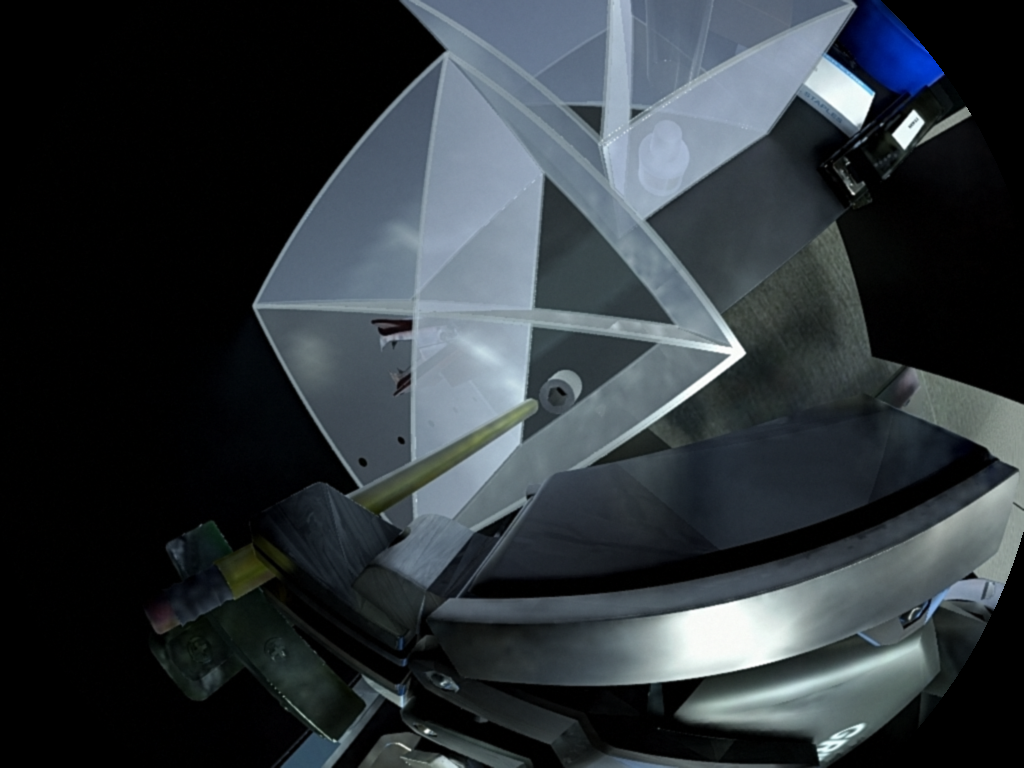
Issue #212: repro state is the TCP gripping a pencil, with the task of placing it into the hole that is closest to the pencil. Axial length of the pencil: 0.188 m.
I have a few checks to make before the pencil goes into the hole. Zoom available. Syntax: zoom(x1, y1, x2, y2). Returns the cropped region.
zoom(500, 340, 600, 440)
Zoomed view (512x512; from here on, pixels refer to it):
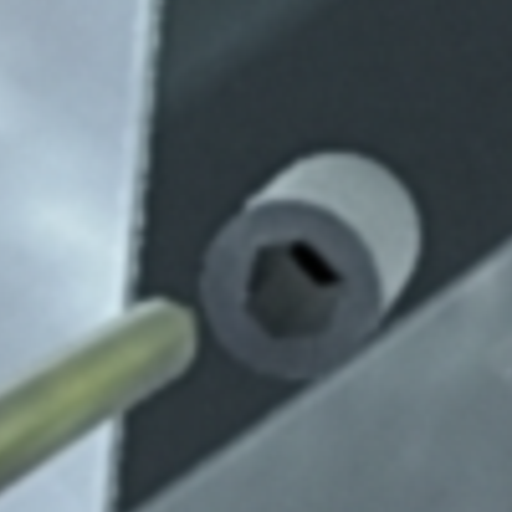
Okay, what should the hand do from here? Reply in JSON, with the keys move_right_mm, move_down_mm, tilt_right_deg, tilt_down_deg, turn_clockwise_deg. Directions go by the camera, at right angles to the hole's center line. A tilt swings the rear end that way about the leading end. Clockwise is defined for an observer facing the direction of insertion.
{"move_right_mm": 3.1, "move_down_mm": 5.0, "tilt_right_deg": 6, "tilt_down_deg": 2, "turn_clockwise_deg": 0}
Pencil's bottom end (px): (199, 313)
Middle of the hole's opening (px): (289, 290)
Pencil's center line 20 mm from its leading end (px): (130, 354)
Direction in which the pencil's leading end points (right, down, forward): [0.40, -0.16, 0.90]
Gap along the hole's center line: 33 mm
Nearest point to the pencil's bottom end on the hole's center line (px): (227, 360)
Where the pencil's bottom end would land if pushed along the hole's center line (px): (265, 249)
